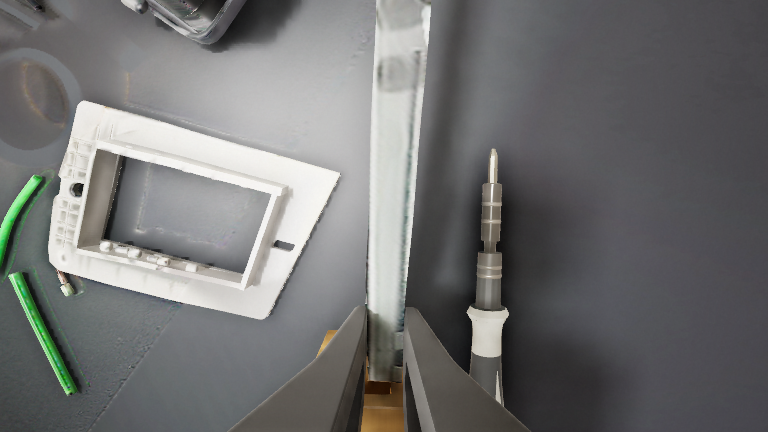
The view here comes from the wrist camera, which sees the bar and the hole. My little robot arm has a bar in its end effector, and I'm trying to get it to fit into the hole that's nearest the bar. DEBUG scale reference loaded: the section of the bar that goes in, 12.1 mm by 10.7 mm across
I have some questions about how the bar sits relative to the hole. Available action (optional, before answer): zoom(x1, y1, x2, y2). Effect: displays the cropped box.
zoom(300, 230, 500, 430)
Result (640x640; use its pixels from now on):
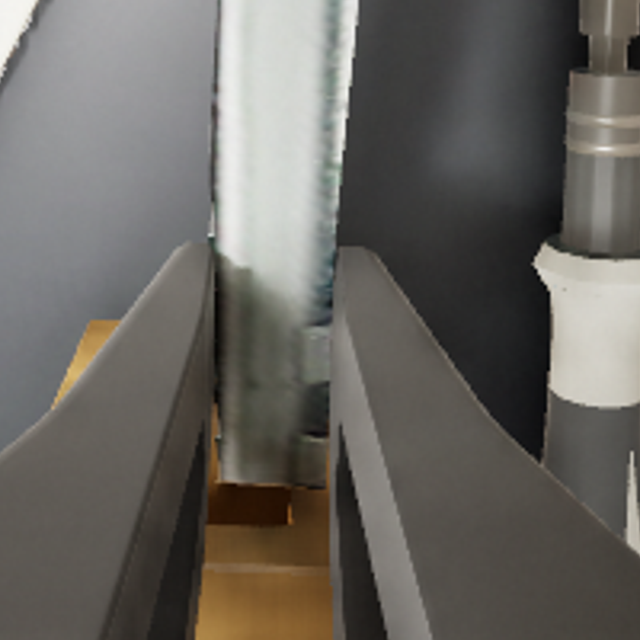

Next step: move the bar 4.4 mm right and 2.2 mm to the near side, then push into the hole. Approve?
Not yet. That move goes the wrong way. Swing the bar's rear end 19 degrees to the far side, pivoting on its leading end. Shift the bar 4.4 mm left and 2.2 mm to the near side. Then push it straight in.

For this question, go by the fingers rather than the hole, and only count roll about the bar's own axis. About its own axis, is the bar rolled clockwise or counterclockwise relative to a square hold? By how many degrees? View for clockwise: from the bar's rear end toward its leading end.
2 degrees clockwise

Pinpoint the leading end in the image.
(273, 445)

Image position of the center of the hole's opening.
(225, 488)

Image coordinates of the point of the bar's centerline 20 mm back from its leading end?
(279, 274)

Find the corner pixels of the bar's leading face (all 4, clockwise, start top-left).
(224, 399), (327, 405), (326, 496), (214, 489)

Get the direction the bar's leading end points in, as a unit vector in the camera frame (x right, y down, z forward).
[-0.03, 0.92, 0.39]

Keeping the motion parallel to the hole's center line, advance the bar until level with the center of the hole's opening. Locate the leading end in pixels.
(271, 479)
